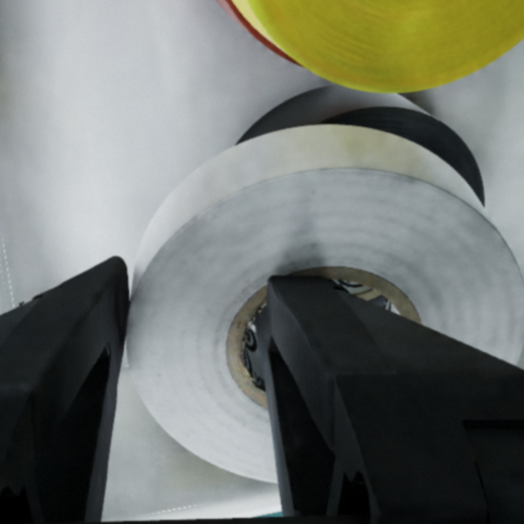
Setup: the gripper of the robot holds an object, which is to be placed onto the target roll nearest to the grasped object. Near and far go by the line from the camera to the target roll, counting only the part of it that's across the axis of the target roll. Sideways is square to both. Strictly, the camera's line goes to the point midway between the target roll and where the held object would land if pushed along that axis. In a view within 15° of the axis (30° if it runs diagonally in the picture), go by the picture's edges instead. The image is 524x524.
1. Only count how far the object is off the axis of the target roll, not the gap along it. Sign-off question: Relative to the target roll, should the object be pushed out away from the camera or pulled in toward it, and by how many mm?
Out away from the camera, 14.8 mm
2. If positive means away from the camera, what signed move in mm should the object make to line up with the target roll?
+14.8 mm
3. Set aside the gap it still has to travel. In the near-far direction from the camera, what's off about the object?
It's too near the camera.
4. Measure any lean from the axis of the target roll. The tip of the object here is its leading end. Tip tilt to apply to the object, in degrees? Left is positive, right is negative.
+12°
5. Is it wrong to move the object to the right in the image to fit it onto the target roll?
No
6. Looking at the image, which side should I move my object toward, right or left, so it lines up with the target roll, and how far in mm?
Right, 15.5 mm
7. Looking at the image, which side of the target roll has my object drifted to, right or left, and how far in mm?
Left, 15.5 mm
